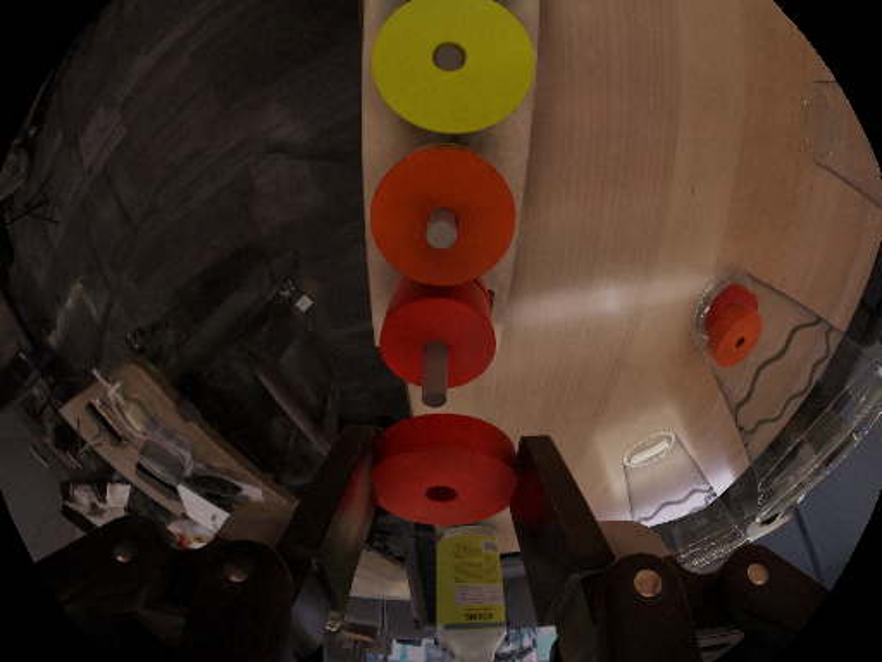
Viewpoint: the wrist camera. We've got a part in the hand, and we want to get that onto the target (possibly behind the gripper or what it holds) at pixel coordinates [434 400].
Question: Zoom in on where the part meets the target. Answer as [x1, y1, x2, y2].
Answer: [260, 350, 500, 590]
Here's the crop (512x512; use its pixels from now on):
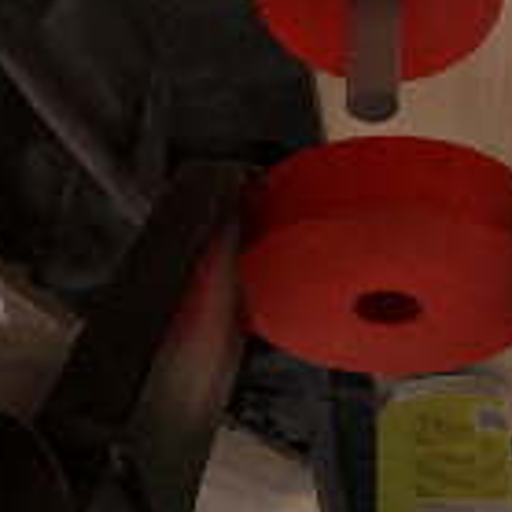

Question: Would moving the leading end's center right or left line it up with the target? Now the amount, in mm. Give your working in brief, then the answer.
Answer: Leading end at (393, 238), target at (372, 108)
Gap along the axis ≈ 13.5 mm
Pushed straight on, it lands at (394, 151)
Its miss has a component of 23.5 px right
Scale that way ≈ 7.79 px/mm
Offset = 23.5 / 7.79 = 3.0 mm
=> left, 3.0 mm

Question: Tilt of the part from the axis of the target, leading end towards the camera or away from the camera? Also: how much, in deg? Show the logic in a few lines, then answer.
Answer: If it were straight, the part would be seen about 59° from end-on
It's seen about 54° from end-on
Its rear end leans 59 - 54 = 5° towards the camera, so its leading end points away from the camera
=> away, 5°

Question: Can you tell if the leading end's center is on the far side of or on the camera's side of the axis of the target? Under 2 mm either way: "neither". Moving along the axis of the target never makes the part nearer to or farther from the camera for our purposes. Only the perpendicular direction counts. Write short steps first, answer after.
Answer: Leading end at (393, 238), target at (372, 108)
Gap along the axis ≈ 13.5 mm
Pushed straight on, it lands at (394, 151)
Its miss has a component of 43.0 px away from the camera
Scale that way ≈ 4.94 px/mm
Offset = 43.0 / 4.94 = 8.7 mm
=> far side

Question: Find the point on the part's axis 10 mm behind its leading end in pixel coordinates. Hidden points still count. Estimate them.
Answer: (391, 307)

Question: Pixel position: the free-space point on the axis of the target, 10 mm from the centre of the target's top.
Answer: (369, 172)

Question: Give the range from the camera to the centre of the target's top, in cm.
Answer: 8.6 cm

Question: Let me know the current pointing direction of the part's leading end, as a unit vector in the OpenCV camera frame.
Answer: [0.03, -0.51, 0.86]

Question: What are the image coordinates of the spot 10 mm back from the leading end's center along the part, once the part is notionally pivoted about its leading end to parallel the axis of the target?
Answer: (392, 311)

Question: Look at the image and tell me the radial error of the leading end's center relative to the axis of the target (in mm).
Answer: 9.2 mm
